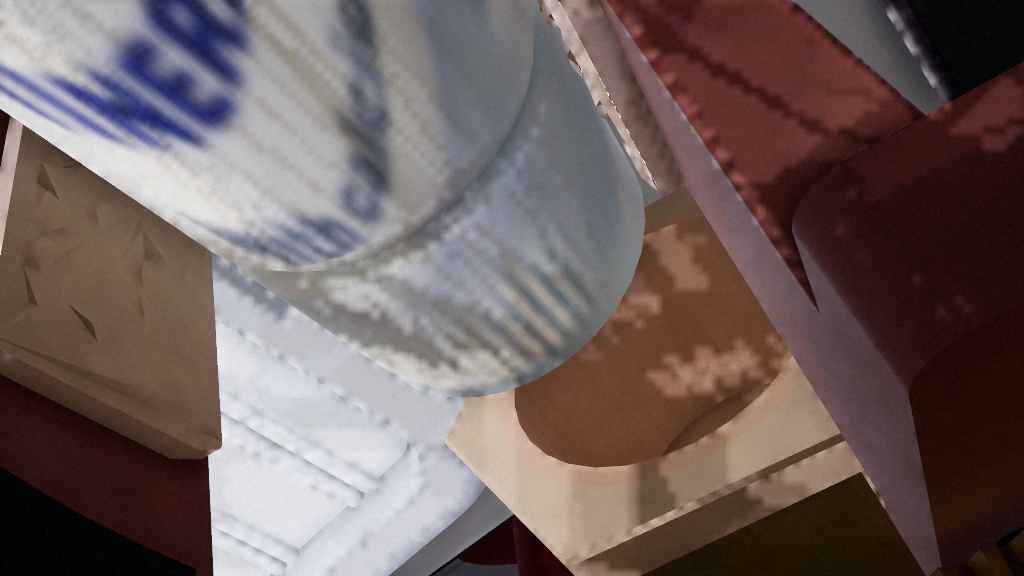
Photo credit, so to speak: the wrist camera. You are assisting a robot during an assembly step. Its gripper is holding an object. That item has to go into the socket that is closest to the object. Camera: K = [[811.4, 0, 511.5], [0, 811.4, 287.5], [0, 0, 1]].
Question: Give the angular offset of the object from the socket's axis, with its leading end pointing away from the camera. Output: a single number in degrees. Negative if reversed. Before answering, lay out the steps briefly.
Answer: If it were straight, the object would be seen about 64° from end-on
It's seen about 41° from end-on
Its back end leans 64 - 41 = 23° nearer to the camera, so its leading end points further from the camera
So: 23
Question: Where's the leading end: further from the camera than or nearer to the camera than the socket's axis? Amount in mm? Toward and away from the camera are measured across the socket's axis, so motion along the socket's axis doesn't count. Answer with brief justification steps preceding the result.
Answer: Leading end at (498, 254), socket at (651, 328)
Gap along the axis ≈ 19.2 mm
Pushed straight in, it lands at (571, 346)
Its miss has a component of 33.2 px further from the camera
Scale that way ≈ 4.13 px/mm
Offset = 33.2 / 4.13 = 8.0 mm
So: Further, 8.0 mm
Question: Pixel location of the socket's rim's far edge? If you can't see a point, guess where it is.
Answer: (595, 264)
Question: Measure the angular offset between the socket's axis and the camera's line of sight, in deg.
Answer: 53°
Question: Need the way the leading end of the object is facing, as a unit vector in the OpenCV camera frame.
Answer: [0.43, 0.45, 0.78]
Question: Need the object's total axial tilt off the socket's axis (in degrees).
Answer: 23°
